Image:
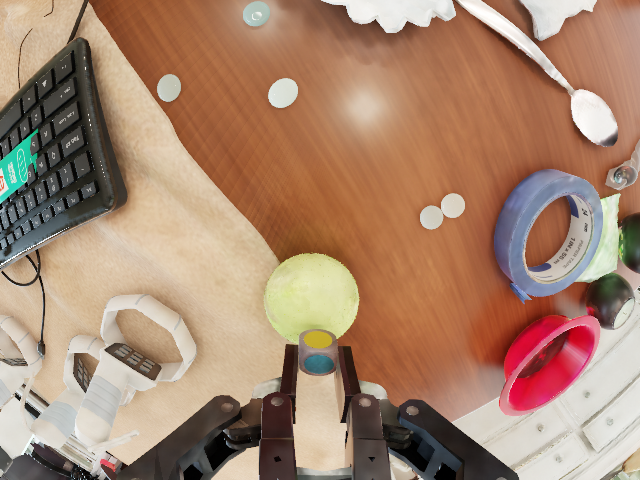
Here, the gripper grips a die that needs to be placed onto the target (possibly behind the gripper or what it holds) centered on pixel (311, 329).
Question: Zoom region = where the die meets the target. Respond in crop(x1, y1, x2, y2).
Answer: crop(260, 300, 360, 400)
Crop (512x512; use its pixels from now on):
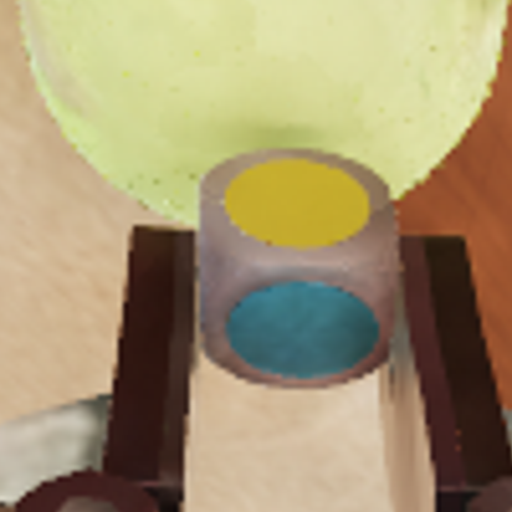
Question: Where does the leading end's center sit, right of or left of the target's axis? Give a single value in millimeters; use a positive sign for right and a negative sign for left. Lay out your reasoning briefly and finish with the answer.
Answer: Leading end at x=289, y=210, target at x=264, y=148
Gap along the axis ≈ 13.4 mm
Pushed straight on, it lands at x=287, y=136
Its miss has a component of 23.6 px right
Scale that way ≈ 8.6 px/mm
Offset = 23.6 / 8.6 = 2.7 mm
So: 2.7
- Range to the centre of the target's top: 18.4 cm
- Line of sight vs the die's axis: 41°
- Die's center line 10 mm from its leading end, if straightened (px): x=292, y=272
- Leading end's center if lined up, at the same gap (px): x=265, y=223
